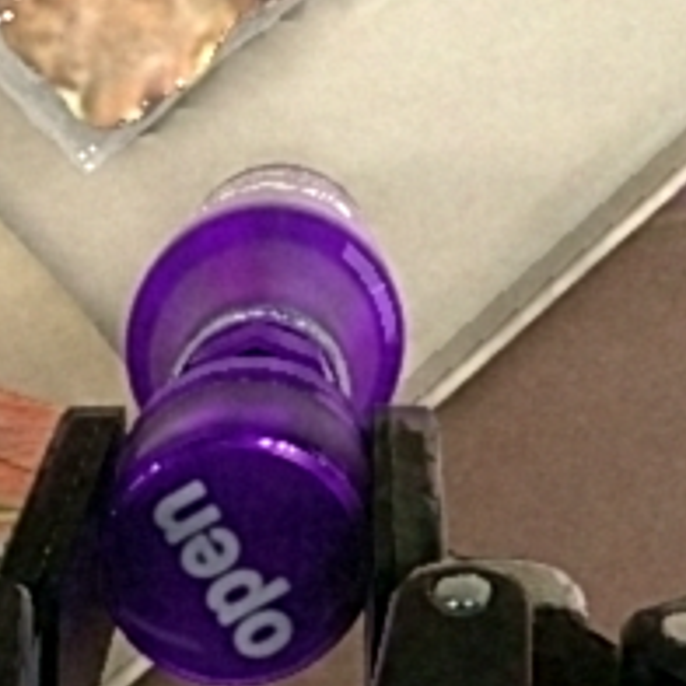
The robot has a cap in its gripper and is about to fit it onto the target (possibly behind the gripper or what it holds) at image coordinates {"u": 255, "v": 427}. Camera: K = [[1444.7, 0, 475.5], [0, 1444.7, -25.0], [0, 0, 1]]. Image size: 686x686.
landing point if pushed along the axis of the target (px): [259, 415]
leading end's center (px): [250, 482]
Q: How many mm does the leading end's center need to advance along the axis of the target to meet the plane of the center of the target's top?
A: Hard to tell from nearly end-on: roughly 16 to 37 mm. A look from the side would settle it.
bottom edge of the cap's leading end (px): [251, 605]
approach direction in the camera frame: [-0.12, 0.07, 0.99]
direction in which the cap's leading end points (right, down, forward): [-0.07, -0.13, 0.99]
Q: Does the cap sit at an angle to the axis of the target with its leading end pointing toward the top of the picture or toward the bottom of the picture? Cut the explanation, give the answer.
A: up
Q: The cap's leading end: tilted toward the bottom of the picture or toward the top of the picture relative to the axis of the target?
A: up
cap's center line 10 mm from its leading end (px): [242, 527]
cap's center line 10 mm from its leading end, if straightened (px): [246, 508]
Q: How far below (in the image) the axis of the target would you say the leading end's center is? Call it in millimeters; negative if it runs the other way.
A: -1.7
